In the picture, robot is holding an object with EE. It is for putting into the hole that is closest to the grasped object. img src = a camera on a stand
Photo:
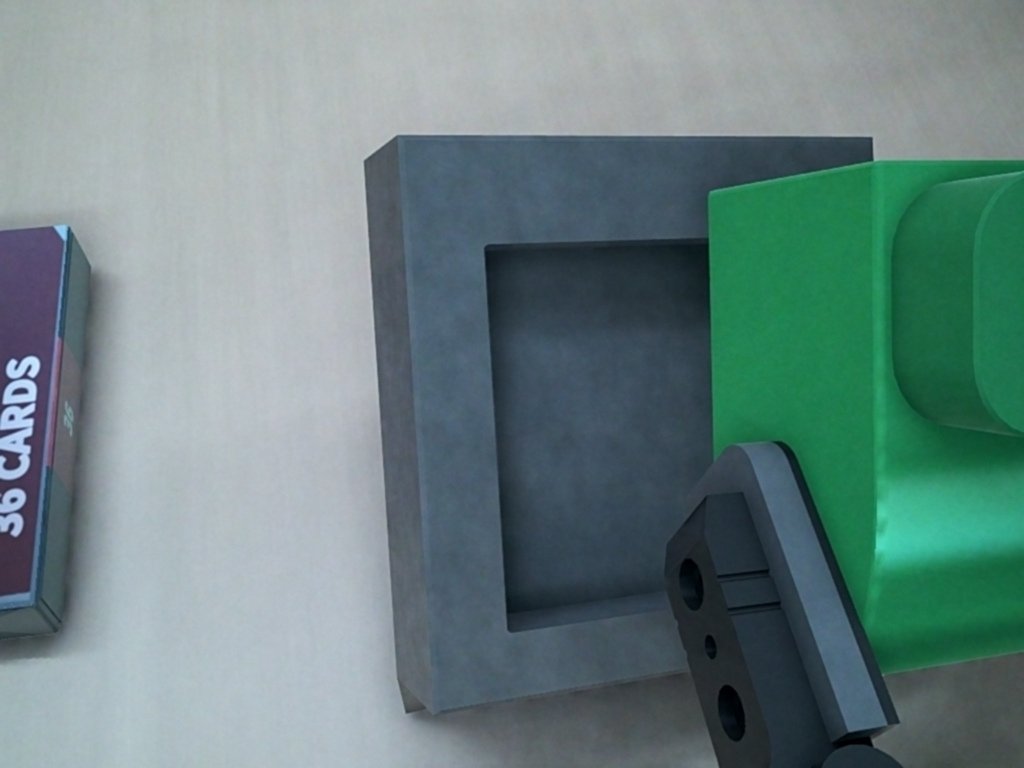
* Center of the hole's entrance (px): [669, 424]
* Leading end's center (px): [897, 400]
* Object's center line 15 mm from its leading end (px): [967, 410]
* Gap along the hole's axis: 36 mm
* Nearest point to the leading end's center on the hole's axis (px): [787, 436]
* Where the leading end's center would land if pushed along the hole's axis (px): [765, 394]

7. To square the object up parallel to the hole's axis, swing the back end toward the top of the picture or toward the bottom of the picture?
Up

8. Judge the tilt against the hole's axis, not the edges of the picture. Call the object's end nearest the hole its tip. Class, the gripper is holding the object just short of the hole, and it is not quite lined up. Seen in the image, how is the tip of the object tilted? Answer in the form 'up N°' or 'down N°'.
up 3.3°

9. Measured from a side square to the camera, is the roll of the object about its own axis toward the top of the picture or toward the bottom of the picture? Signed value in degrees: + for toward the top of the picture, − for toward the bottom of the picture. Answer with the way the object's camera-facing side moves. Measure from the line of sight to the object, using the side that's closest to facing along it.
-10.2

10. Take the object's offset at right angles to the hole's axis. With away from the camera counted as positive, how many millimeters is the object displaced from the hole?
19 mm

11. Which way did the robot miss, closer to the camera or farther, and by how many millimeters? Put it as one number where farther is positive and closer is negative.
+19 mm

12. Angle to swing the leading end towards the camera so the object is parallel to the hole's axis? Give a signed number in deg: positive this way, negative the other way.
1.1

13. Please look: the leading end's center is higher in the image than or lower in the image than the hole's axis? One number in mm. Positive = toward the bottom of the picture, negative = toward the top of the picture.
-6

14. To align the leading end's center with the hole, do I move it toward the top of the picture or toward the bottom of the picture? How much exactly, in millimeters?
6 mm down
